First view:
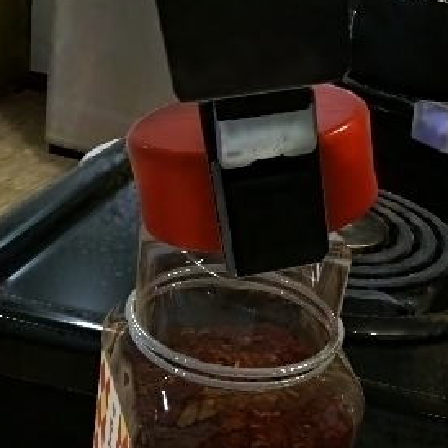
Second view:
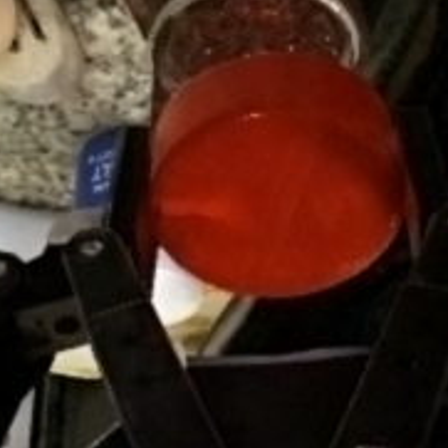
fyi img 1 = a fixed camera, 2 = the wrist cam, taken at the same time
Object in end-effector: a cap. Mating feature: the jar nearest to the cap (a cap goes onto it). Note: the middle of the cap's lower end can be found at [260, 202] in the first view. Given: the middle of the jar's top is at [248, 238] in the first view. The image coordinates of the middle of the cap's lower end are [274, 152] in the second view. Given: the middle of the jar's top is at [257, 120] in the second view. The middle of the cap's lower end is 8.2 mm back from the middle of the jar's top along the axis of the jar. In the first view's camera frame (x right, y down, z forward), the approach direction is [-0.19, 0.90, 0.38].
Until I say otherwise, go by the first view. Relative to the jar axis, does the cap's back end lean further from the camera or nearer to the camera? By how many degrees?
3° nearer

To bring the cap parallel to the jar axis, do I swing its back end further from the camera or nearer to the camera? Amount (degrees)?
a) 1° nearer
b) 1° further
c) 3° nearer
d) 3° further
d
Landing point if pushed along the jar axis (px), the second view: [271, 125]
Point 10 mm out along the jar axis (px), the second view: [259, 154]
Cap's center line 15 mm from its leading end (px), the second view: [276, 193]
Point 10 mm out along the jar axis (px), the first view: [254, 199]

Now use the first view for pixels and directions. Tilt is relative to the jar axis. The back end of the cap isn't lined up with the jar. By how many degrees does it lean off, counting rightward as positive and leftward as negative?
-16°

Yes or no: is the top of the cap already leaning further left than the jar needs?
yes

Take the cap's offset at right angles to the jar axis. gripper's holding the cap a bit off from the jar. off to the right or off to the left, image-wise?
to the right

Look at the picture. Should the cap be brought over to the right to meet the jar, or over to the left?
left
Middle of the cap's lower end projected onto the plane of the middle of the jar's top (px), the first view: [256, 233]

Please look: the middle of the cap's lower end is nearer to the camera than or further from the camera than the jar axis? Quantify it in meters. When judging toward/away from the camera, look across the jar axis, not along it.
0.0036 m further

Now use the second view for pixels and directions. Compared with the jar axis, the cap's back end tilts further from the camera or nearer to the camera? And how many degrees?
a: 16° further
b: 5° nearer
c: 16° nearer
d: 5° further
c

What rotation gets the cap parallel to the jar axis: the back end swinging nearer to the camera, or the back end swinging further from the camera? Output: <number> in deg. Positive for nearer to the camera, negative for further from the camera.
-16
